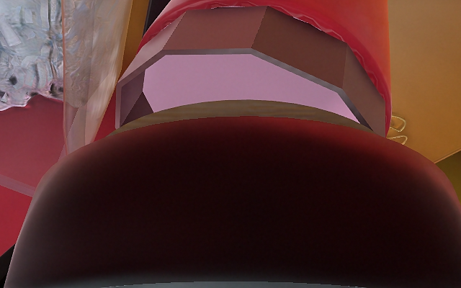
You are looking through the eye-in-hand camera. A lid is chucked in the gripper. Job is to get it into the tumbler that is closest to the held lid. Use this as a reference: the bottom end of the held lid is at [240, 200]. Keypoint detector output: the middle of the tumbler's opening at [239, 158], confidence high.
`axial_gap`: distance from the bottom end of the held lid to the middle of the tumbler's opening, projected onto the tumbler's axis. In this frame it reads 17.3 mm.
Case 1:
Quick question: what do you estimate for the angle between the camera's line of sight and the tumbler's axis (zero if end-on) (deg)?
56 deg
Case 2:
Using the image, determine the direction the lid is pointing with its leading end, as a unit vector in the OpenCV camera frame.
[0.02, -0.83, 0.56]
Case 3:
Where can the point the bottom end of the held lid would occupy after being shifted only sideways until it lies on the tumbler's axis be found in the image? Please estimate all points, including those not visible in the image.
[222, 210]
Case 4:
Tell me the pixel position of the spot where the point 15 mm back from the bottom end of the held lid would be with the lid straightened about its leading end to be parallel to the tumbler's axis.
[223, 261]
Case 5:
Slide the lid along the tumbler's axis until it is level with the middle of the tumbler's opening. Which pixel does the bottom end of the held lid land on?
[256, 145]
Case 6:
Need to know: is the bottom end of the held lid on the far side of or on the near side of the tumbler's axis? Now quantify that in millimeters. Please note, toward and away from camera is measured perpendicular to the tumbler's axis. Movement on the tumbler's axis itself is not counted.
near side, 8 mm
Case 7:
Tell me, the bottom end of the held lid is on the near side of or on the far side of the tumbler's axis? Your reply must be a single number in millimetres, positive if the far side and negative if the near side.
-8
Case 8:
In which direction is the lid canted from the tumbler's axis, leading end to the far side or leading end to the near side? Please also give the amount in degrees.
near side, 1 deg
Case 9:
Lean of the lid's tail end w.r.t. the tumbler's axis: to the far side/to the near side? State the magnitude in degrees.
far side, 1 deg
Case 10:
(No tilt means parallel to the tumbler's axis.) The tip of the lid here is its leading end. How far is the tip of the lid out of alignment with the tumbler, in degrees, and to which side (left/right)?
14 degrees, left
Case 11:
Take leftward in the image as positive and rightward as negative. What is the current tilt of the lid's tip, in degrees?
14°
